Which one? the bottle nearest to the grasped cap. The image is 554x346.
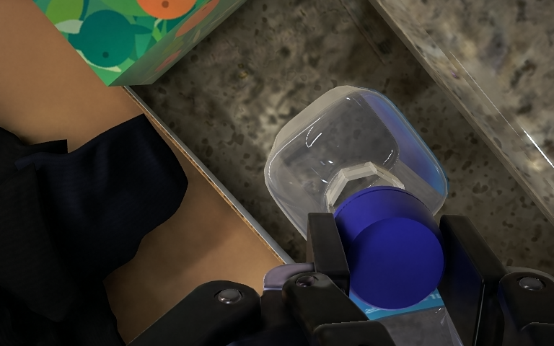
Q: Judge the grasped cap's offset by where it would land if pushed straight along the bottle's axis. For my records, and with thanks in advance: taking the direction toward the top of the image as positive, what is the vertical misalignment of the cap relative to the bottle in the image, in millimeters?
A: -4 mm

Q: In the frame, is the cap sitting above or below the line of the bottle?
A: Below

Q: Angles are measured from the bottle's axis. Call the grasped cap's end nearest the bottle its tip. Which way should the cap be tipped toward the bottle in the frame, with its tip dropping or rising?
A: dropping

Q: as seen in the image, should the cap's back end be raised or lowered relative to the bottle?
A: it should be raised.

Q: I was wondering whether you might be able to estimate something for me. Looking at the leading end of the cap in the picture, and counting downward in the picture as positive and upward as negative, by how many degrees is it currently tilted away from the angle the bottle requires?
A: -3.3°

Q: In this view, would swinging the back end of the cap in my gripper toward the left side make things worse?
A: No

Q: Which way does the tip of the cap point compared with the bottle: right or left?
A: Left

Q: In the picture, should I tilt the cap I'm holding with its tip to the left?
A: No

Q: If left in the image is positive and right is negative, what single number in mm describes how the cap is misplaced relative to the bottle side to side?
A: -1 mm

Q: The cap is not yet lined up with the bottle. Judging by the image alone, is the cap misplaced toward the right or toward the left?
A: Toward the right

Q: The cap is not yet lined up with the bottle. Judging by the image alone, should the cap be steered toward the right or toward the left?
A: Toward the left
